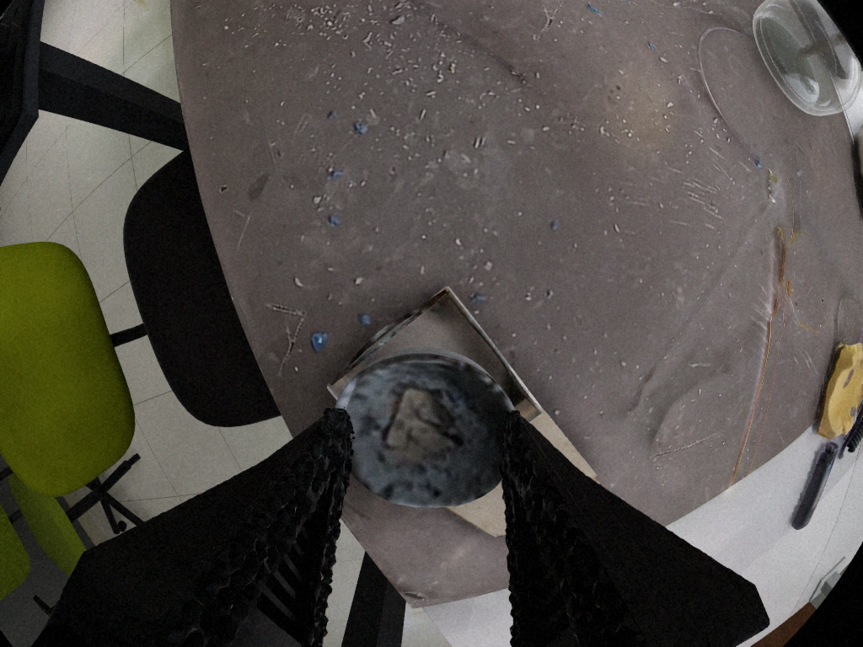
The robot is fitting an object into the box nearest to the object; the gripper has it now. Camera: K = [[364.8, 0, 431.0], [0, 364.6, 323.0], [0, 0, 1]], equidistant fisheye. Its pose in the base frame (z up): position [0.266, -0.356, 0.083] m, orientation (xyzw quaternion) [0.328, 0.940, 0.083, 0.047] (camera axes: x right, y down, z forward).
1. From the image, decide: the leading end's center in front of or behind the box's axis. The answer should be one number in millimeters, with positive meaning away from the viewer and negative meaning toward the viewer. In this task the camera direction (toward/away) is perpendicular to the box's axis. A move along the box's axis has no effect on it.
3
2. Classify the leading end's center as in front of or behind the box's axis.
behind
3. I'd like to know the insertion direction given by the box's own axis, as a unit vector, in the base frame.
[0.00, 0.00, -1.00]
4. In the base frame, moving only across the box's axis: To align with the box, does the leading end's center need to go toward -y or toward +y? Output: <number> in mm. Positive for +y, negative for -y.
0
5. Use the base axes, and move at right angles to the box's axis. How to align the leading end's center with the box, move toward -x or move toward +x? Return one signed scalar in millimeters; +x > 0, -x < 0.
-4
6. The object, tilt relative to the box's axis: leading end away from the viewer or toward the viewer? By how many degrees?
1° toward
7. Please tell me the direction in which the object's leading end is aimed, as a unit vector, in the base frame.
[0.00, -0.02, -1.00]
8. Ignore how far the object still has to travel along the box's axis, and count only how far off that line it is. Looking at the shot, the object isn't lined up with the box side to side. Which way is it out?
Left
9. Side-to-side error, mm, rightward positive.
-3 mm
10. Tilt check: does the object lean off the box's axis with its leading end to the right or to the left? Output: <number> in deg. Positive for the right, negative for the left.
-1
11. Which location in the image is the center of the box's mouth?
[436, 403]
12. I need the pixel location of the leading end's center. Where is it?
[425, 421]
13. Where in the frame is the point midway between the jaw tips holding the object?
[426, 429]
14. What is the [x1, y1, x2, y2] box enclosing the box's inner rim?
[328, 292, 542, 491]
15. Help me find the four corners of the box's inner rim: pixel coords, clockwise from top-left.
[328, 387], [447, 292], [542, 414], [426, 491]
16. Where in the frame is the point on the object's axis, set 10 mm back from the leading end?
[424, 437]
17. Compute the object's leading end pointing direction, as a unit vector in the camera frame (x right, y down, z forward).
[0.02, -0.20, 0.98]
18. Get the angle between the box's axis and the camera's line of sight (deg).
23
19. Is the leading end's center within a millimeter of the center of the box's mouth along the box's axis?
no
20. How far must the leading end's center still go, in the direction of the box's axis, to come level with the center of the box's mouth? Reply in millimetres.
8 mm
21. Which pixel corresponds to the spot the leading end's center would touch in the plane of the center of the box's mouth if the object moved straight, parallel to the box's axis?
[426, 409]
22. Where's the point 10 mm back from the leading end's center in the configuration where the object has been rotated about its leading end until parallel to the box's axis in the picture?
[423, 436]
